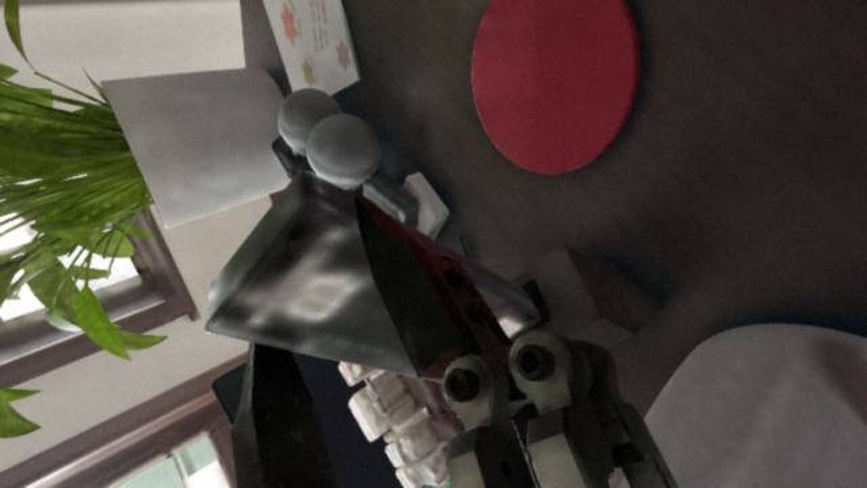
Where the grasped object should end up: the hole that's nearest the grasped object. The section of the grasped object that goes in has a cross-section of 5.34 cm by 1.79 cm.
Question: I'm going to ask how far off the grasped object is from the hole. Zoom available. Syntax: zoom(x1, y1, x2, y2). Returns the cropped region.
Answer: zoom(240, 38, 690, 488)
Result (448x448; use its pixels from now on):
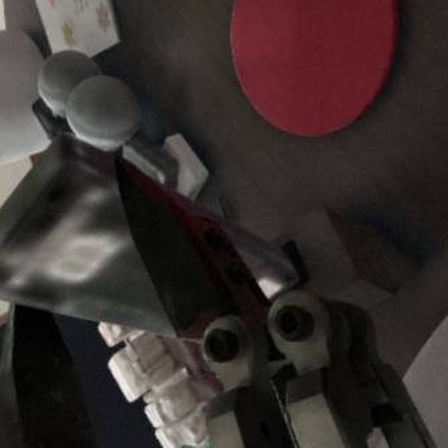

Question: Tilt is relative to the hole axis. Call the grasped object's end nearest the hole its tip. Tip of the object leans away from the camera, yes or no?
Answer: Yes

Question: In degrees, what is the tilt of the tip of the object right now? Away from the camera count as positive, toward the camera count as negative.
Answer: +6°

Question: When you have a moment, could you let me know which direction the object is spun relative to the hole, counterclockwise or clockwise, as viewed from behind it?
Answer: Counterclockwise

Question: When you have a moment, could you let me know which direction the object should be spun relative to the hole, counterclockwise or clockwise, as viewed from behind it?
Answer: Clockwise

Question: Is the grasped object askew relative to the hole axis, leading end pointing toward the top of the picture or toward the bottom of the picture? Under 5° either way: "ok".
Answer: ok

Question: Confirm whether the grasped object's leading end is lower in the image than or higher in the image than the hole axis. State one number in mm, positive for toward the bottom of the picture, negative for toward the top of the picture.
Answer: 4

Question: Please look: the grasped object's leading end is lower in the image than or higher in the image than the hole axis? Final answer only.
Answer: lower

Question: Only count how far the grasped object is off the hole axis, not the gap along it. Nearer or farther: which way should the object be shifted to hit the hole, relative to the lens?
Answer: Farther

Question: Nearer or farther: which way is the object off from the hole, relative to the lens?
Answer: Nearer

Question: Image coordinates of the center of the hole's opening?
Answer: [253, 291]

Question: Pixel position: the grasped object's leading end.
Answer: [250, 299]

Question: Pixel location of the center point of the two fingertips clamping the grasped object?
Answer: [69, 220]

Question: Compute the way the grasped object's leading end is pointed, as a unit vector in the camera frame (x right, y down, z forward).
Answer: [0.68, 0.36, 0.64]

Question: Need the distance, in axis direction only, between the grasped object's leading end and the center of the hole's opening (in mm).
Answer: 3

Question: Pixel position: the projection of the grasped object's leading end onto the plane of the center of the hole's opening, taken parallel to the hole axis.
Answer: [255, 300]

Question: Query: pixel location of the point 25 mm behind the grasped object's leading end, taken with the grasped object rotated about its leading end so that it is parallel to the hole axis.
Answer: [210, 286]
